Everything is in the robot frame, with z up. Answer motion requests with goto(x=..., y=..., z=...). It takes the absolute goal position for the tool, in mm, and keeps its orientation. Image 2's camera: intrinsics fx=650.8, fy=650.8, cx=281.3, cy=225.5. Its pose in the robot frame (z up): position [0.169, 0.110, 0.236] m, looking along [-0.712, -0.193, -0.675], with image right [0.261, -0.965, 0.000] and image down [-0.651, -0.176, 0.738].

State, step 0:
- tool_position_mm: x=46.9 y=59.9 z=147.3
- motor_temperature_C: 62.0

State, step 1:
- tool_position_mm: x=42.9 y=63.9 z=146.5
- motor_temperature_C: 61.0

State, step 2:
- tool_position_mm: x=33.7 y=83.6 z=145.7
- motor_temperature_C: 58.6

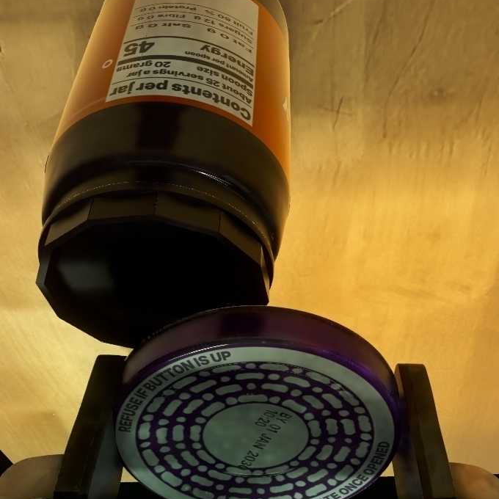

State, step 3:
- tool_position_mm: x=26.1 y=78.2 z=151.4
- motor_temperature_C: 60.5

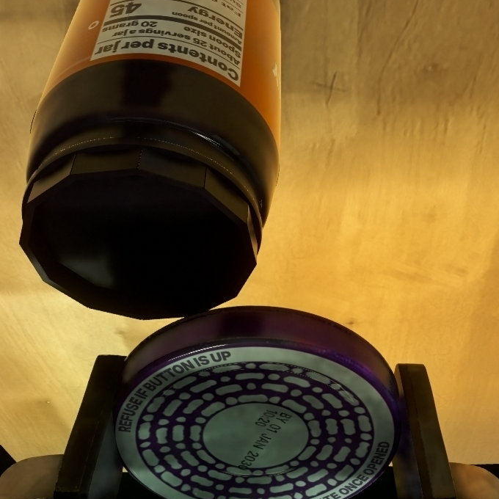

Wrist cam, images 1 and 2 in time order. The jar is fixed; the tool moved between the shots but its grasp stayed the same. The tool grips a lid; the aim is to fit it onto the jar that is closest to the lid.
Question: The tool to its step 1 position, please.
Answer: goto(x=42.9, y=63.9, z=146.5)
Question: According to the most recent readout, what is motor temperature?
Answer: 60.5 C
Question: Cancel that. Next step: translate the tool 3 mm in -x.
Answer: goto(x=23.1, y=78.2, z=151.4)
